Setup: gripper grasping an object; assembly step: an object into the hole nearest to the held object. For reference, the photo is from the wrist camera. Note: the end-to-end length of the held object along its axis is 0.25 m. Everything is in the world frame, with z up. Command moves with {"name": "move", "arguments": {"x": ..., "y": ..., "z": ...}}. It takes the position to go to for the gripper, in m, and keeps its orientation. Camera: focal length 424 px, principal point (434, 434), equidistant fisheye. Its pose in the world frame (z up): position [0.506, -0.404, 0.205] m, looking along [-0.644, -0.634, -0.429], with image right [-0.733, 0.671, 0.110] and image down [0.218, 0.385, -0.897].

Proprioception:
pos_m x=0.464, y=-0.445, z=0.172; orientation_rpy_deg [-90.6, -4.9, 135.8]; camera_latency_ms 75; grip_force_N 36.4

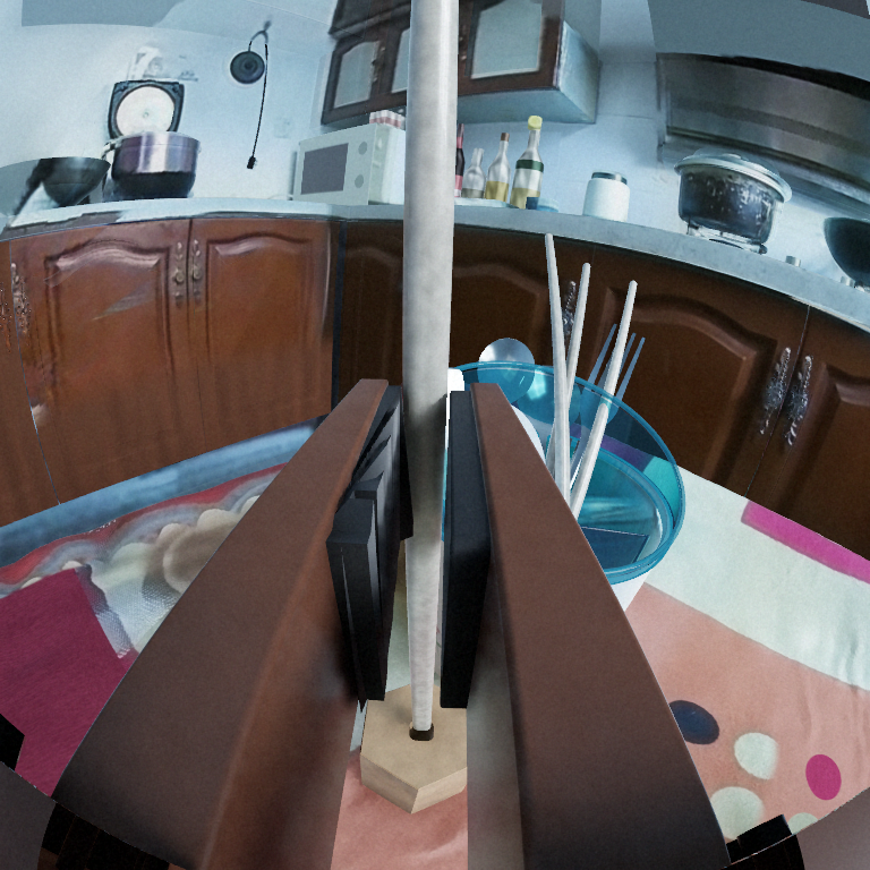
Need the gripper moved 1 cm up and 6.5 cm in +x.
{"name": "move", "arguments": {"x": 0.529, "y": -0.445, "z": 0.182}}

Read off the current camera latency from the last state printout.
75 ms
